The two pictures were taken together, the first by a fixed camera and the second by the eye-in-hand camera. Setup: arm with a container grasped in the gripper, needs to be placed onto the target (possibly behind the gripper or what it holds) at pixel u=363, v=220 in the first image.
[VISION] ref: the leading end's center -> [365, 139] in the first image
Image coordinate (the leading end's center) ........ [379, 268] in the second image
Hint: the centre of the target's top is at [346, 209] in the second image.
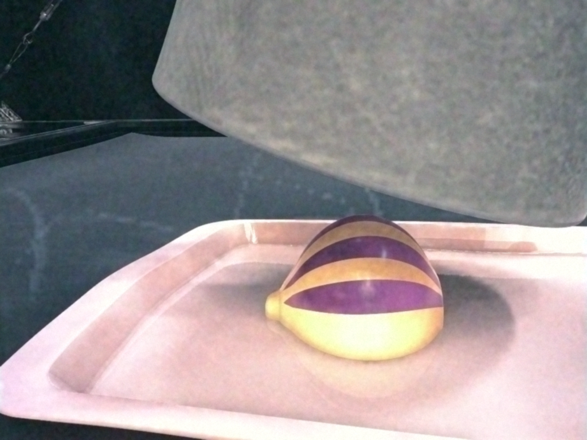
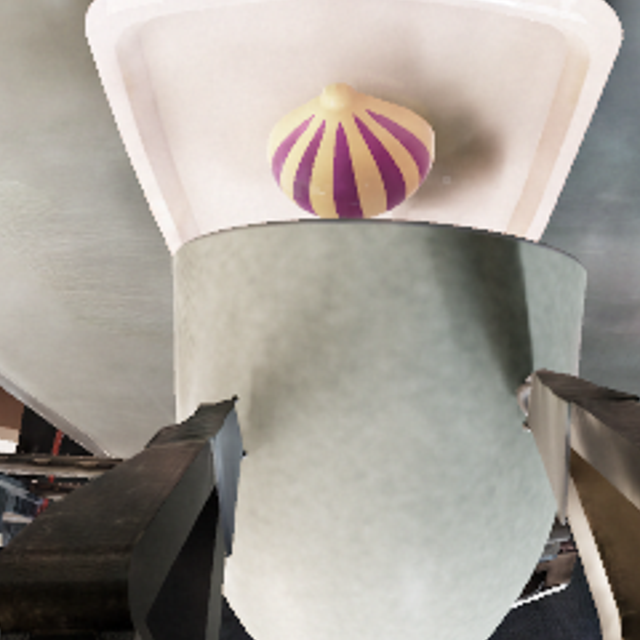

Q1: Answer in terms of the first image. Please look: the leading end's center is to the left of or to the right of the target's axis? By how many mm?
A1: Right, 1 mm

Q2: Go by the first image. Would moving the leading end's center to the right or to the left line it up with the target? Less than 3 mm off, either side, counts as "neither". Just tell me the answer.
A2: neither

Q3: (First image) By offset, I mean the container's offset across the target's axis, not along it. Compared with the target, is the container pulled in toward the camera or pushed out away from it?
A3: Pushed out

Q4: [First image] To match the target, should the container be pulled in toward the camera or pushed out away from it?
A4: Pulled in
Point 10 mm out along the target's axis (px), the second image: [345, 235]

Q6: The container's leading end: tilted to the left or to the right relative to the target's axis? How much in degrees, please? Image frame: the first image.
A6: Left, 19°

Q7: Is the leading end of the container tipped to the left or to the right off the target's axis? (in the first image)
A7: Left
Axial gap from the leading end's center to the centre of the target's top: 22 mm
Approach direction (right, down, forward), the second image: [0.02, -0.95, 0.32]
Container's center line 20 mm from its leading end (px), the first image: [388, 72]

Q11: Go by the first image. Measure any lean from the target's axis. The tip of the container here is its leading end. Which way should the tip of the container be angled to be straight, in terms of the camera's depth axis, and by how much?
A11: Toward the camera, 2°

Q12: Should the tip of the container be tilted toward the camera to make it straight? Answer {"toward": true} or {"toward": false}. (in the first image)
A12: {"toward": true}
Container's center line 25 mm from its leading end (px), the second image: [376, 349]
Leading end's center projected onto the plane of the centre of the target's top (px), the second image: [380, 209]
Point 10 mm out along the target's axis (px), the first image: [363, 186]
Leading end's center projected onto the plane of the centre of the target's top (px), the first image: [365, 211]
